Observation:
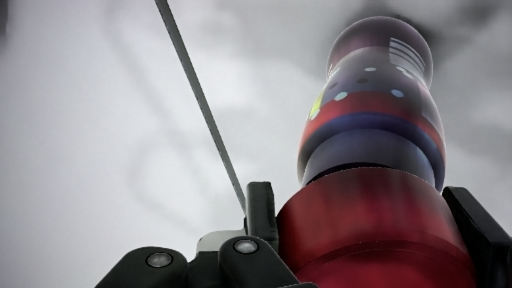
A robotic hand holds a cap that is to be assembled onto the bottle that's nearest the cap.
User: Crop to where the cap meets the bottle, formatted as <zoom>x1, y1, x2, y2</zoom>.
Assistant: <zoom>242, 18, 512, 288</zoom>
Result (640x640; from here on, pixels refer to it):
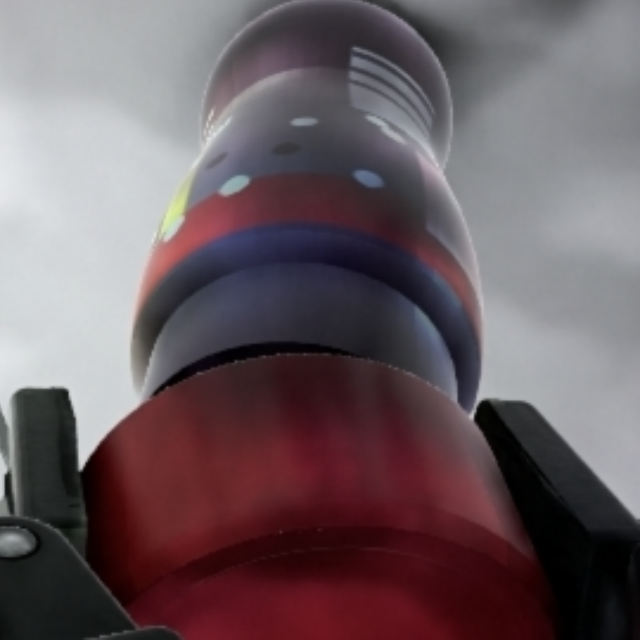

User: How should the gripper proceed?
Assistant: Tilt the cap's back end 11° left, pivoting on its leading end. Move the cap 0.7 mm right and 0.7 mm to the far side. Then push it straight on.
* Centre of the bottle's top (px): [289, 475]
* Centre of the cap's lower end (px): [279, 523]
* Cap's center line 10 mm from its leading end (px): [291, 583]
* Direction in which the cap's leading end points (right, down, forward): [0.02, -0.54, 0.84]
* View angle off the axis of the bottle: 41°
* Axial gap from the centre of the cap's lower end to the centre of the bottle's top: 9.8 mm
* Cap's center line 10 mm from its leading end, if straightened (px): [273, 583]
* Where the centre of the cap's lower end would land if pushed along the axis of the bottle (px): [284, 471]
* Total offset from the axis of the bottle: 0.9 mm
